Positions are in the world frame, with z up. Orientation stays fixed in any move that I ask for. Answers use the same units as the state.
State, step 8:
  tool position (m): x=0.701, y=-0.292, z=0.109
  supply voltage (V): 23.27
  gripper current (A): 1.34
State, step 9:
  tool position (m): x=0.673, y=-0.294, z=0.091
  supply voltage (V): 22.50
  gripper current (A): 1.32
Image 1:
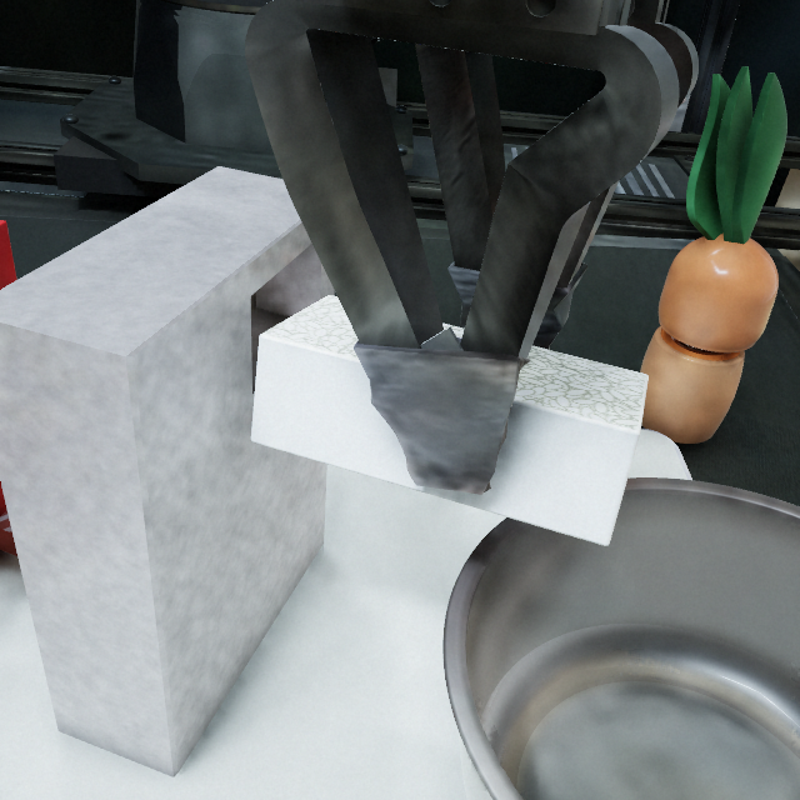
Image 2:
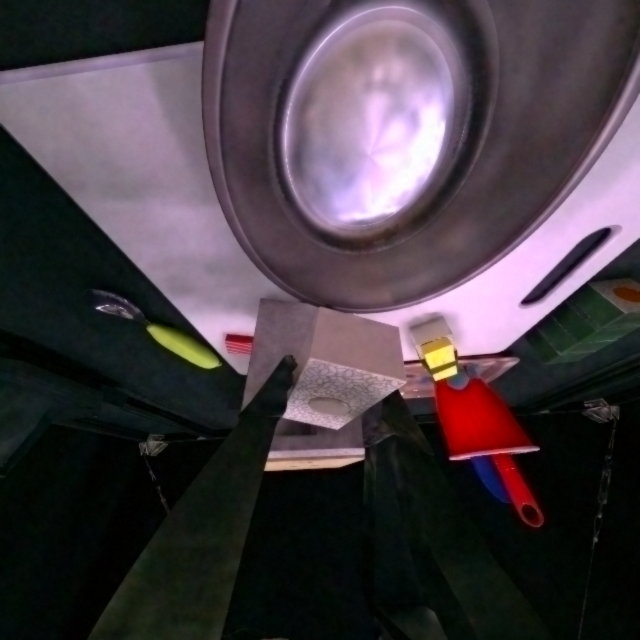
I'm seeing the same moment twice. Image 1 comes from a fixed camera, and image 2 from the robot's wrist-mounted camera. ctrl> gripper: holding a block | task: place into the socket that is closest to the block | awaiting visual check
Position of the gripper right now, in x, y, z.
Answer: x=0.673, y=-0.294, z=0.091
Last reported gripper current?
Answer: 1.32 A
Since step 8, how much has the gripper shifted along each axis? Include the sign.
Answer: x=-0.028, y=-0.002, z=-0.018
